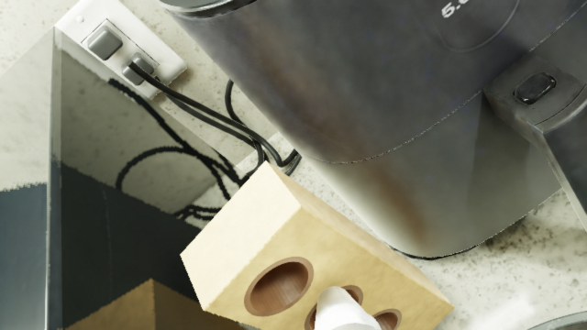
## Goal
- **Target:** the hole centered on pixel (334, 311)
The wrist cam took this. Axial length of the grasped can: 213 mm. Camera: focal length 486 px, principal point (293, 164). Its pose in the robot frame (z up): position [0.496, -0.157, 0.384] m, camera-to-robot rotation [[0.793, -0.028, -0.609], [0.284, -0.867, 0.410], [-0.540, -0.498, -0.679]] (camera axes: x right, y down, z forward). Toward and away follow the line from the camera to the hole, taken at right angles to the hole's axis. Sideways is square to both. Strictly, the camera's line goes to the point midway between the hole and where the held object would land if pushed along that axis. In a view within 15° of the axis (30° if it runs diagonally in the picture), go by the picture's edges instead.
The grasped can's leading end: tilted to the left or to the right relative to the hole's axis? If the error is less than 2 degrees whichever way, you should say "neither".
right
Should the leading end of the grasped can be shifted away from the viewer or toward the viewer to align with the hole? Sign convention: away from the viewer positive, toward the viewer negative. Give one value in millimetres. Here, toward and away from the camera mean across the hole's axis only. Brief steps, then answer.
Leading end at (332, 297), hole at (334, 311)
Gap along the axis ≈ 4.0 mm
Pushed straight in, it lands at (328, 292)
Its miss has a component of 19.0 px toward the viewer
Scale that way ≈ 0.9 px/mm
Offset = 19.0 / 0.9 = 21.1 mm
Answer: 21.1
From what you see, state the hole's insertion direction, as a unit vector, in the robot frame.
[-0.78, 0.62, 0.00]
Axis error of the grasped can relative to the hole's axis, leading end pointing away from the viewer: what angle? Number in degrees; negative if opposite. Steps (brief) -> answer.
If it were straight, the grasped can would be seen about 58° from end-on
It's seen about 38° from end-on
Its back end leans 58 - 38 = 20° toward the viewer, so its leading end points away from the viewer
Answer: 20
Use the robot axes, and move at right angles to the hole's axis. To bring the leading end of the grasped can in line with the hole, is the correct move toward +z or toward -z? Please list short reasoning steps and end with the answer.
Move to the right ≈ -3.8 mm, along [0.61, 0.76, -0.23]
Move away from the viewer ≈ 21.0 mm, along [-0.14, -0.18, -0.97]
z: -3.8 × -0.23 + 21.0 × -0.97 = -19.5 mm
Answer: -z
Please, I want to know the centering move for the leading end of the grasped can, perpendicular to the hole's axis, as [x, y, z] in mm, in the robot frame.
[-5.3, -6.6, -19.6]
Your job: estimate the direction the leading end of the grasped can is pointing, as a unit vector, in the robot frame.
[-0.66, 0.65, -0.38]
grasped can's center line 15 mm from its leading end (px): (337, 313)
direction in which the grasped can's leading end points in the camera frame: [-0.13, -0.36, 0.92]
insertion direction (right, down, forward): [-0.44, -0.52, 0.73]
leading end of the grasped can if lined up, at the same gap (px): (337, 316)
